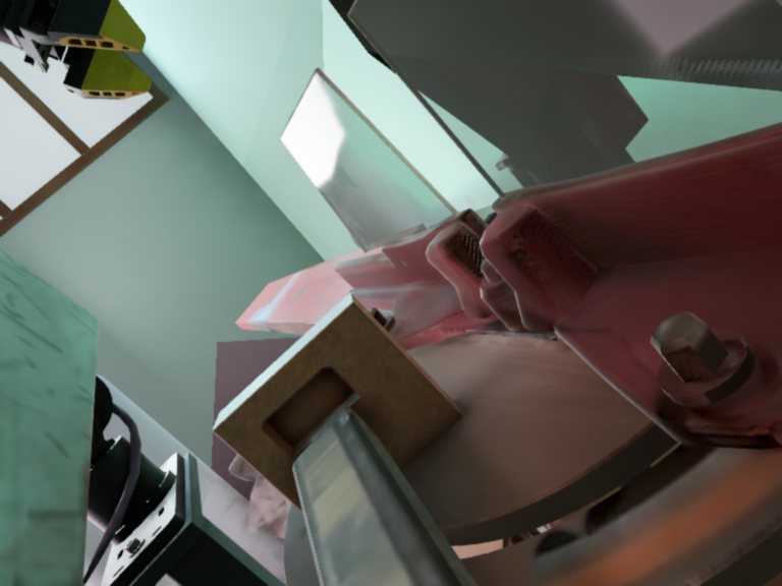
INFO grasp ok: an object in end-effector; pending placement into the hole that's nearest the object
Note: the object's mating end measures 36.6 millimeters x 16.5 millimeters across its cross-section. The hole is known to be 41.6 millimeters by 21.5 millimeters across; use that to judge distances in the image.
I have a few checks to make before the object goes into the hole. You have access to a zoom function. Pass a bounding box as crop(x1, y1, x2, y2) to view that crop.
crop(190, 186, 590, 586)
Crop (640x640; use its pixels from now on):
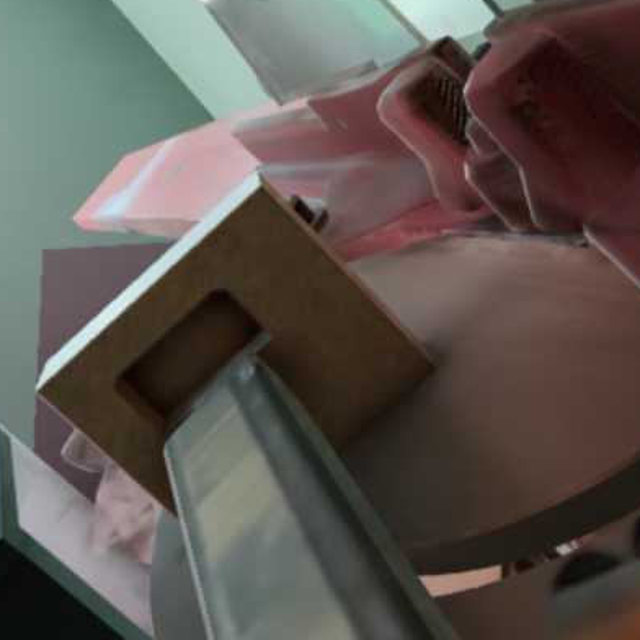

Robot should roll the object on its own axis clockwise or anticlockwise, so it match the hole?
clockwise

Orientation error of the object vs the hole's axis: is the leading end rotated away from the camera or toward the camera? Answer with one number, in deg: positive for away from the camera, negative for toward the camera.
6

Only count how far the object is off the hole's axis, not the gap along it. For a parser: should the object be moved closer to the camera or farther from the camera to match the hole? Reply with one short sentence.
It should be moved closer to the camera.

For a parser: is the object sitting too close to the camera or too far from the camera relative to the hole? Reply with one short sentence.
It is too far from the camera.

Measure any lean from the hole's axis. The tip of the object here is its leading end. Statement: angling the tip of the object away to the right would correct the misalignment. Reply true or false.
true

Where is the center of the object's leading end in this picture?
(225, 417)

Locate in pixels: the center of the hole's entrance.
(191, 361)

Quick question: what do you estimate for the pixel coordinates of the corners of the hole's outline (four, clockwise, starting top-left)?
(106, 385), (219, 283), (273, 336), (162, 437)

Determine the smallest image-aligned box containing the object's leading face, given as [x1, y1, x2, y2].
[157, 348, 290, 486]

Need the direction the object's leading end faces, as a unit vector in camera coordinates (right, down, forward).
[-0.32, -0.08, 0.94]

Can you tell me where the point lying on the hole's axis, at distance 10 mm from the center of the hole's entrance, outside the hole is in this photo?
(190, 376)

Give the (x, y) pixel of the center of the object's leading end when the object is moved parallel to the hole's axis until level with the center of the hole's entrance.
(225, 409)
